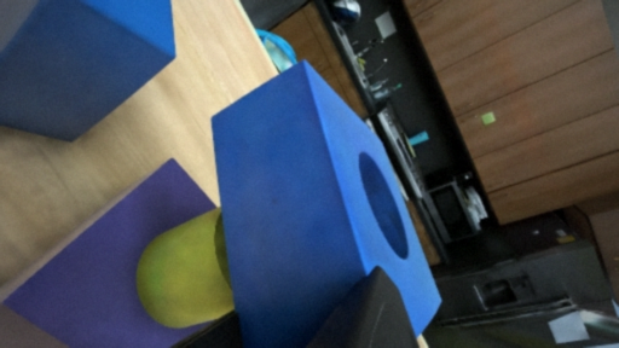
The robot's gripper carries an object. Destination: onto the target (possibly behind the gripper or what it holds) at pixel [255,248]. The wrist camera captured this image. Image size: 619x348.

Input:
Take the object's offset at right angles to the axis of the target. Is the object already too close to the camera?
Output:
No
